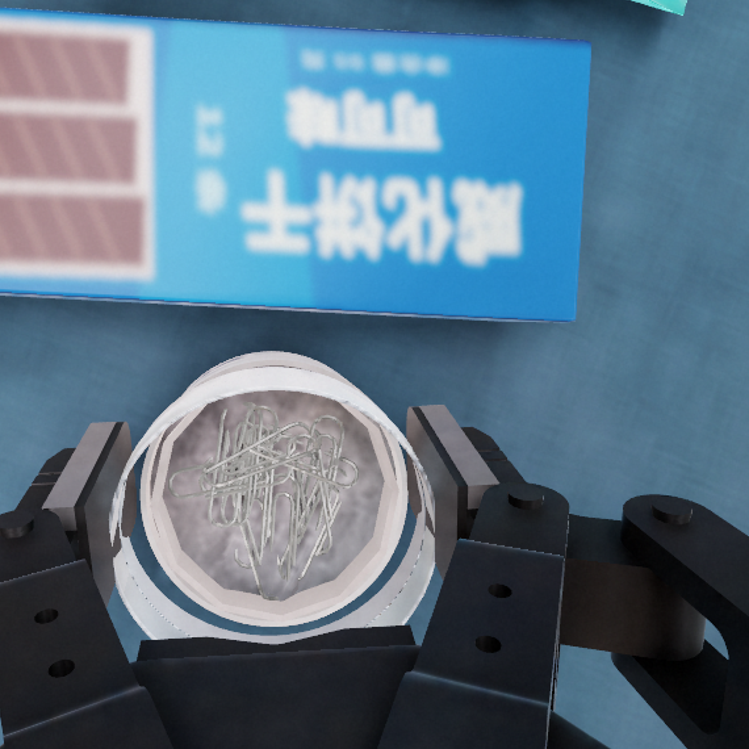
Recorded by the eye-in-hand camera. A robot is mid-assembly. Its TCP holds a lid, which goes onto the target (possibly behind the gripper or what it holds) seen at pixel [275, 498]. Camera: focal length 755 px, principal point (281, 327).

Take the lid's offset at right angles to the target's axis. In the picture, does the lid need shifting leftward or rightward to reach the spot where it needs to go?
It needs shifting rightward.

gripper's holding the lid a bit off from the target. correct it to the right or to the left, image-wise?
to the right

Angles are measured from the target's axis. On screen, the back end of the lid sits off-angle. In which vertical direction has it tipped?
Down
